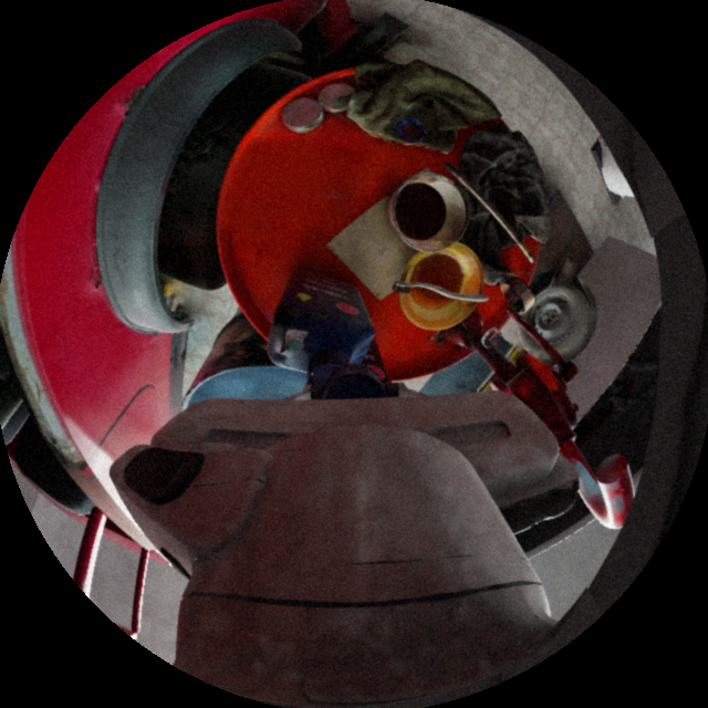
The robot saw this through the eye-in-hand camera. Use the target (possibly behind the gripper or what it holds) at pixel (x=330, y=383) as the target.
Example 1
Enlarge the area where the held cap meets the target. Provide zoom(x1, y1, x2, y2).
zoom(270, 330, 430, 490)
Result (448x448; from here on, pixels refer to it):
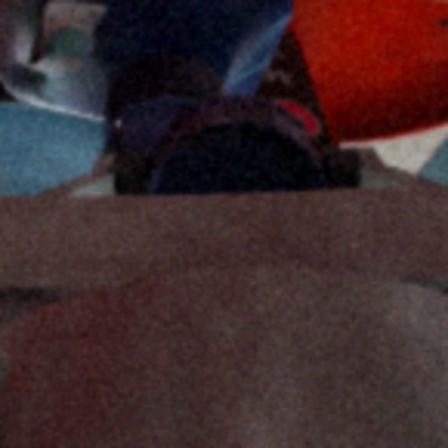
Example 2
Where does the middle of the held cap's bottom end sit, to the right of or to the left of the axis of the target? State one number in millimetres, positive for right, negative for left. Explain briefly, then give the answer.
Leading end at (237, 177), target at (169, 150)
Gap along the axis ≈ 21.8 mm
Pushed straight on, it lands at (228, 129)
Its miss has a component of 61.3 px right
Scale that way ≈ 3.22 px/mm
Offset = 61.3 / 3.22 = 19.0 mm
So: 19.0
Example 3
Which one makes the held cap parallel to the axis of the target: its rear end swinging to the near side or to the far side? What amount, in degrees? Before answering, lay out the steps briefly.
If it were straight, the held cap would be seen about 44° from end-on
It's seen about 18° from end-on
Its rear end leans 44 - 18 = 26° to the near side, so its leading end points to the far side
So: far side, 26°
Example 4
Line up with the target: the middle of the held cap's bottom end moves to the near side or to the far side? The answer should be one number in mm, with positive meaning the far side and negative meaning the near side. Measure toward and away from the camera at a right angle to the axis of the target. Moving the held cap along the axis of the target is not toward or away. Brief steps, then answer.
Leading end at (237, 177), target at (169, 150)
Gap along the axis ≈ 21.8 mm
Pushed straight on, it lands at (228, 129)
Its miss has a component of 14.2 px to the near side
Scale that way ≈ 2.46 px/mm
Offset = 14.2 / 2.46 = 5.8 mm
So: 5.8
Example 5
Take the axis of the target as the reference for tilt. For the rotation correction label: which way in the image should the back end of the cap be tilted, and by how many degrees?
Right, 4°
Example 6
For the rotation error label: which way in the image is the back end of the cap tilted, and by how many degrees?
Left, 4°
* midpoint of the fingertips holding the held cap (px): (237, 174)
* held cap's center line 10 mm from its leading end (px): (237, 189)
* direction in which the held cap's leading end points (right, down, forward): [-0.01, -0.16, 0.99]
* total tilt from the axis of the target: 26°
